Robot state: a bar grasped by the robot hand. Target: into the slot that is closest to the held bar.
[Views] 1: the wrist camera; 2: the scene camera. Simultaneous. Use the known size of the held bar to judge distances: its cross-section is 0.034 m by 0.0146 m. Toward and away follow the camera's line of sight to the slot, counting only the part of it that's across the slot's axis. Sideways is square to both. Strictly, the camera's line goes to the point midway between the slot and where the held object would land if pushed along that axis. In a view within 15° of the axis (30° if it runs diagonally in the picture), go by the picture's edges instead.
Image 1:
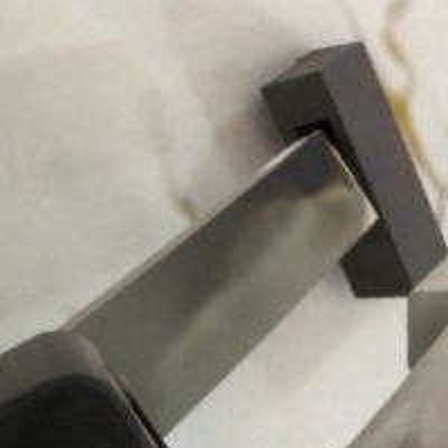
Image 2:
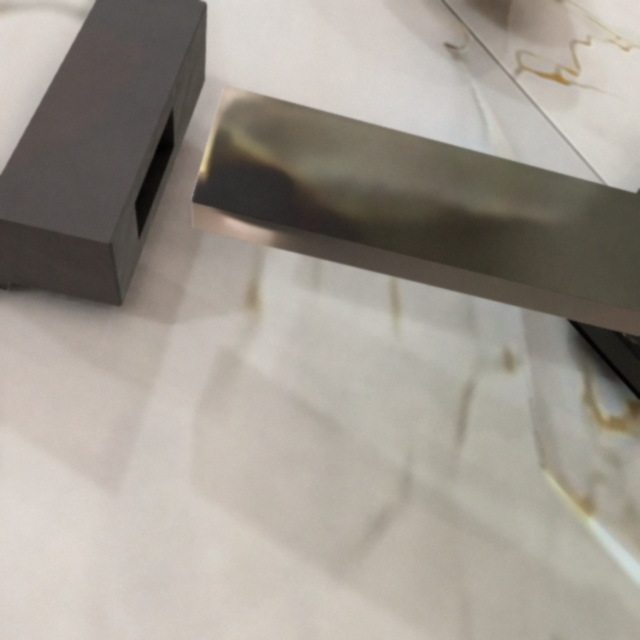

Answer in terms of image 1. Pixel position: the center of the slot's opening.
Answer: (330, 167)
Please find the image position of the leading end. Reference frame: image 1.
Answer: (335, 179)
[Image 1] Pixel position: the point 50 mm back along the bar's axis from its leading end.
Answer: (242, 266)
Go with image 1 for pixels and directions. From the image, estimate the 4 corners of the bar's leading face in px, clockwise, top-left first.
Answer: (293, 143), (322, 128), (379, 217), (347, 228)
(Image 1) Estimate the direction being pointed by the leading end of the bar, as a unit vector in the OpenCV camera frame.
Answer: [0.58, -0.37, 0.72]
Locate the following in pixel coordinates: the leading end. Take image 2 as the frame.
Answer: (207, 156)
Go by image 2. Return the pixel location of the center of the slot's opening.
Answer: (156, 172)
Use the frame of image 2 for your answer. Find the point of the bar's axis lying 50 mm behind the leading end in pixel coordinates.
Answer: (397, 204)
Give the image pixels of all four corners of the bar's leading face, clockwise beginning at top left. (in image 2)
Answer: (224, 83), (222, 118), (191, 228), (190, 201)
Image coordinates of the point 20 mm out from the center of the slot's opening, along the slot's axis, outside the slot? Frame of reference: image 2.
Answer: (229, 189)
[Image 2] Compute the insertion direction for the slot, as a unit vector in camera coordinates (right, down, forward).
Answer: [-0.97, -0.22, -0.07]
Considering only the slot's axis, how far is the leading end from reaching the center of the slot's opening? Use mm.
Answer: 14 mm
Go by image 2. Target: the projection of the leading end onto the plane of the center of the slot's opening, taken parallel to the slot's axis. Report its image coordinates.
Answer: (152, 143)
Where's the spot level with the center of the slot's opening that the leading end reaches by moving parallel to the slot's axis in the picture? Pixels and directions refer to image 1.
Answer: (356, 160)
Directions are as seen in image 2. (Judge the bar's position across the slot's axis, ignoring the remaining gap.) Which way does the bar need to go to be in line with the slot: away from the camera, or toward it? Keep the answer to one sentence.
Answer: It needs to go away from the camera.
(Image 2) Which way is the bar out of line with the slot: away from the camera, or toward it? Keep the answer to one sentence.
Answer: It is out of line toward the camera.
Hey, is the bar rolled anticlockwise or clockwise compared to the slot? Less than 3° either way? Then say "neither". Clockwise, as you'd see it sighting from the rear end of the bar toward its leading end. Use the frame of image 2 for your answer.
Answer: anticlockwise
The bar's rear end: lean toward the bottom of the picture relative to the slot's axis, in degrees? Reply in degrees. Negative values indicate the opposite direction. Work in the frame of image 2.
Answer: 0
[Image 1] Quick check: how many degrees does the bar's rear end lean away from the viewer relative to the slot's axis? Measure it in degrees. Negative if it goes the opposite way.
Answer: +1
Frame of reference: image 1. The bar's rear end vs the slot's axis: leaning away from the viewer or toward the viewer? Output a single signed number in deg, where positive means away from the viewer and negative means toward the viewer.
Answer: +1
